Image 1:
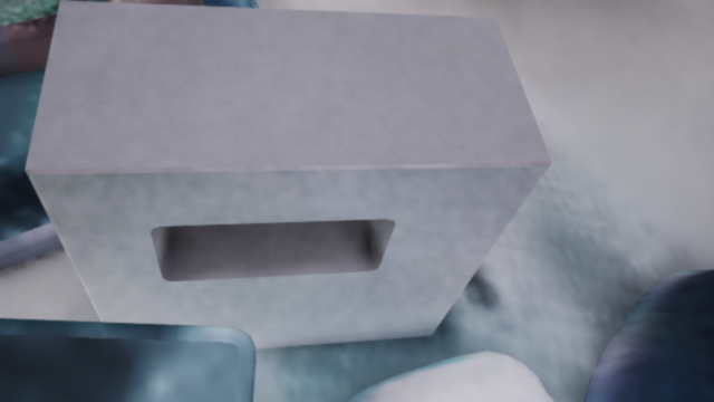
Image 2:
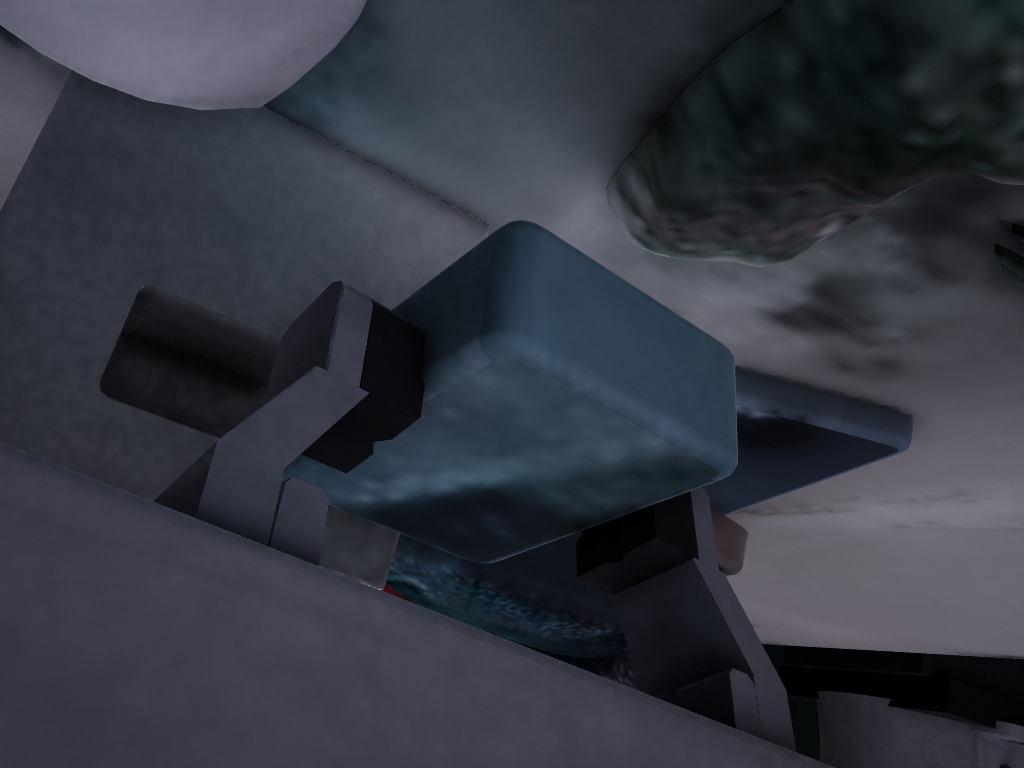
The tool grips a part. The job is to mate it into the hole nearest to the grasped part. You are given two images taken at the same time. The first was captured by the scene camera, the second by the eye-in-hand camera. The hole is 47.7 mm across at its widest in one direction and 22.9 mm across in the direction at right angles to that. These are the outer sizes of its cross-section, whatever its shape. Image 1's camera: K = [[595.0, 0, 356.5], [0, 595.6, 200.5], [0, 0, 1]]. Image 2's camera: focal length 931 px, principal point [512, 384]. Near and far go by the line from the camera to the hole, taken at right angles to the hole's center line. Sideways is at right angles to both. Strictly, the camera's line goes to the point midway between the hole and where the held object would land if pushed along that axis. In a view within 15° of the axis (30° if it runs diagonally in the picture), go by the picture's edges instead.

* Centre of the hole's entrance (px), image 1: [276, 251]
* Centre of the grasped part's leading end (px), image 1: [118, 329]
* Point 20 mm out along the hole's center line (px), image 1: [282, 343]
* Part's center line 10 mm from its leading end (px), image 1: [108, 393]
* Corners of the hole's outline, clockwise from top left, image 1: [149, 226], [398, 218], [377, 271], [162, 282]
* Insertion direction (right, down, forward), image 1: [-0.13, -0.83, 0.54]
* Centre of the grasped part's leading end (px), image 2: [392, 477]
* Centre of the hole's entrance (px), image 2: [243, 384]
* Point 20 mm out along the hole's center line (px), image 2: [271, 362]
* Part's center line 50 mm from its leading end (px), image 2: [576, 376]
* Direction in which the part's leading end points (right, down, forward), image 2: [-0.63, 0.36, 0.69]
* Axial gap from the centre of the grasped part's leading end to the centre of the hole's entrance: 20 mm
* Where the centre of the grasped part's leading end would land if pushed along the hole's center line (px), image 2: [354, 487]
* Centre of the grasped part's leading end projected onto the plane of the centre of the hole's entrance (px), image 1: [127, 227]
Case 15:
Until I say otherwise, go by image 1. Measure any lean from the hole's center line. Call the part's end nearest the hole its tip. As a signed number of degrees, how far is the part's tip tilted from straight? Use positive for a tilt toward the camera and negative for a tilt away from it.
+15°
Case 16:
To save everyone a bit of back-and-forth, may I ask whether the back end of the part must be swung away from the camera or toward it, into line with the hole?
Toward
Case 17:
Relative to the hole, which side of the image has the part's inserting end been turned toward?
Right
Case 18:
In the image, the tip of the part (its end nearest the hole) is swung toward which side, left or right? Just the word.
right
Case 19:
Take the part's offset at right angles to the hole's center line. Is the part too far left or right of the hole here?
left
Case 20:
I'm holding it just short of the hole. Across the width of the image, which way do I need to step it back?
To the right.
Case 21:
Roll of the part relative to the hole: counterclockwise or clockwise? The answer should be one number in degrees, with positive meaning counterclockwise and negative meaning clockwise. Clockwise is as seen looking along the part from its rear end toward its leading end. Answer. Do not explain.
0
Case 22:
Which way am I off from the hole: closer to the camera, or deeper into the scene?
Closer to the camera.
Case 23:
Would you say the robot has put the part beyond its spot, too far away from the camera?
No
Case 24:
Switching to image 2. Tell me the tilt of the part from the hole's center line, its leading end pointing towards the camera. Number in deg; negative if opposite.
14
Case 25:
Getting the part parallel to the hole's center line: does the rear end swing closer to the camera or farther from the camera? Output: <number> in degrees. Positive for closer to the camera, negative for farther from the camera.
14
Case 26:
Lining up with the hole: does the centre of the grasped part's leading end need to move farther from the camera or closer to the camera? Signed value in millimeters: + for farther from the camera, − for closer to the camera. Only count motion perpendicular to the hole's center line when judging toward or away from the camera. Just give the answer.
-11
